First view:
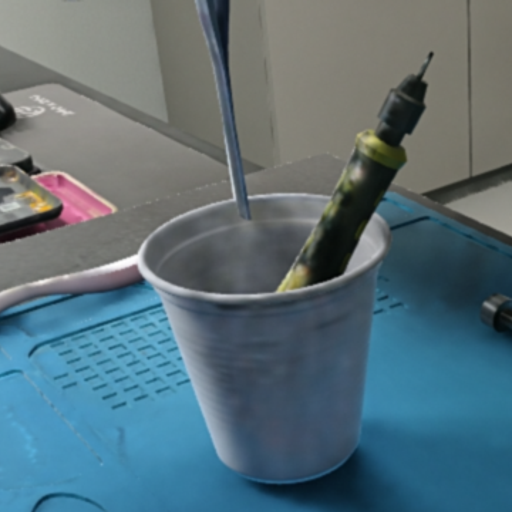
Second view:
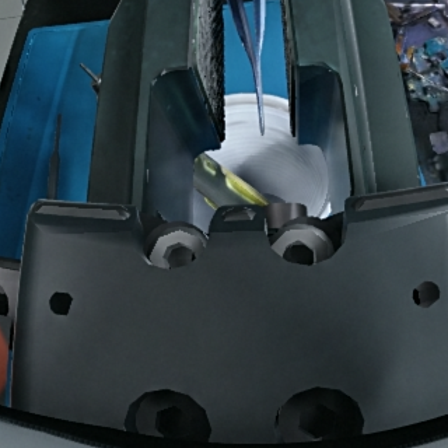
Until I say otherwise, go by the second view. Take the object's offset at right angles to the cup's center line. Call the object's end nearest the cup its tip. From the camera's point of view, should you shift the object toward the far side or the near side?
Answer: The near side

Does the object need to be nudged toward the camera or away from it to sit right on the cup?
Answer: Toward it

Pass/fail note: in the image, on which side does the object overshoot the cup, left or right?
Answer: Right

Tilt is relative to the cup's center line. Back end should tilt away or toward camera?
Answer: away
